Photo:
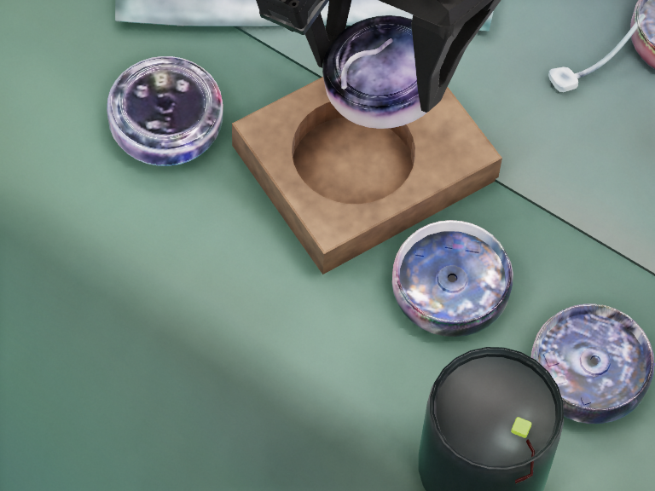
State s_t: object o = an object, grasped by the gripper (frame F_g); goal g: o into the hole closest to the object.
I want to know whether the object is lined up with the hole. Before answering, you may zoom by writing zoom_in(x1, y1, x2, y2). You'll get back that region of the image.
zoom_in(160, 0, 510, 350)
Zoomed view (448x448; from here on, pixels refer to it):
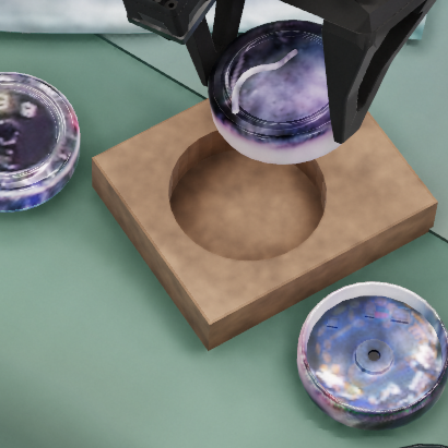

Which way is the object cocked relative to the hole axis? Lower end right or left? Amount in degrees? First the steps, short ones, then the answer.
Lower end at [289, 104]
30 mm back along its center line: [281, 58]
If it were straight, that would be at [293, 63]
The difference has a component of 12.6 px left
At about 2.51 px/mm, that's 12.6 / 2.51 = 5.0 mm
Its back end leans asin(5.0 / 30) = 10° that way, so its lower end points right
=> Right, 10 deg

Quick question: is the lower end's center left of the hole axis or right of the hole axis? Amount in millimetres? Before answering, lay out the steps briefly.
Lower end at [289, 104], hole at [247, 192]
Gap along the axis ≈ 55.9 mm
Pushed straight in, it lands at [282, 175]
Its miss has a component of 33.7 px right
Scale that way ≈ 2.35 px/mm
Offset = 33.7 / 2.35 = 14.3 mm
=> Right, 14.3 mm

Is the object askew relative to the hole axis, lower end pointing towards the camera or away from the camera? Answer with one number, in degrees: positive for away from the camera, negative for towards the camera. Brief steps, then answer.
Lower end at [289, 104]
30 mm back along its center line: [281, 58]
If it were straight, that would be at [293, 63]
The difference has a component of 4.8 px away from the camera
At about 2.08 px/mm, that's 4.8 / 2.08 = 2.3 mm
Its back end leans asin(2.3 / 30) = 4° that way, so its lower end points towards the camera
=> -4

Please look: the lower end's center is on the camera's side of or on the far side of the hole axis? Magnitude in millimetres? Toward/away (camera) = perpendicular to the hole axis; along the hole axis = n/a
Far side, 9.9 mm
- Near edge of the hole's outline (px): [241, 260]
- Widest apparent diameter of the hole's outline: 158 px
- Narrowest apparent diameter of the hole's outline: 134 px
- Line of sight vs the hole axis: 31 deg
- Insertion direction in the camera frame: [-0.03, 0.48, 0.88]
